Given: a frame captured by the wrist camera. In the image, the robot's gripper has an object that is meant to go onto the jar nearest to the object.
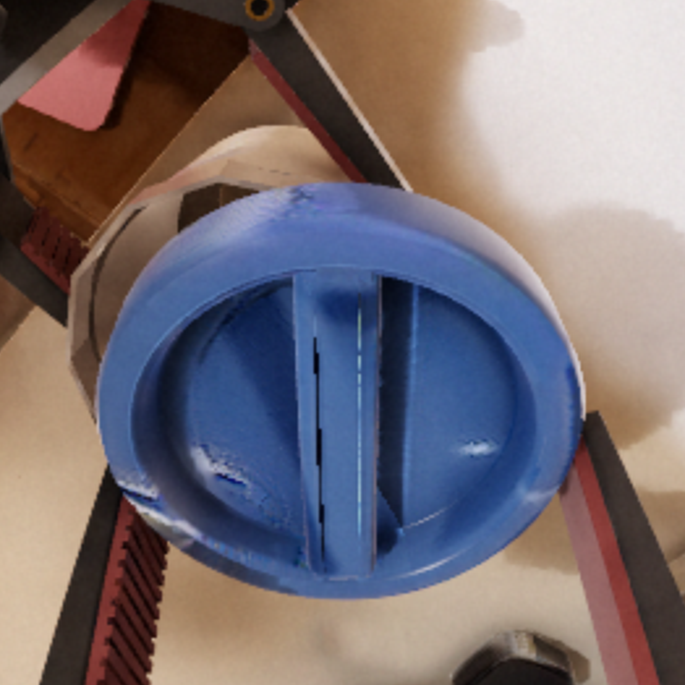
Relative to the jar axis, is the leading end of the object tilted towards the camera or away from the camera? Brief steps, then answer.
Leading end at (338, 389)
10 mm back along its center line: (338, 422)
If it were straight, that would be at (337, 415)
The difference has a component of 7.4 px away from the camera
At about 4.79 px/mm, that's 7.4 / 4.79 = 1.5 mm
Its rear end leans asin(1.5 / 10) = 9° that way, so its leading end points towards the camera
Answer: towards
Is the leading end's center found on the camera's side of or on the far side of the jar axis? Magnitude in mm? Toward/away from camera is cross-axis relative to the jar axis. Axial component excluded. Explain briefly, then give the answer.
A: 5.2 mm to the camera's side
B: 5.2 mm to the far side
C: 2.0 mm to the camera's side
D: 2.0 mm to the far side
Leading end at (338, 389), jar at (237, 357)
Gap along the axis ≈ 15.8 mm
Pushed straight on, it lands at (340, 354)
Its miss has a component of 22.1 px towards the camera
Scale that way ≈ 4.29 px/mm
Offset = 22.1 / 4.29 = 5.2 mm
Answer: A
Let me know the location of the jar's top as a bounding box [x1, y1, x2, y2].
[64, 178, 421, 504]
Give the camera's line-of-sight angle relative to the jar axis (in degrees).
27°
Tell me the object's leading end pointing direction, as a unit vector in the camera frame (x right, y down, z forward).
[-0.04, -0.44, 0.90]
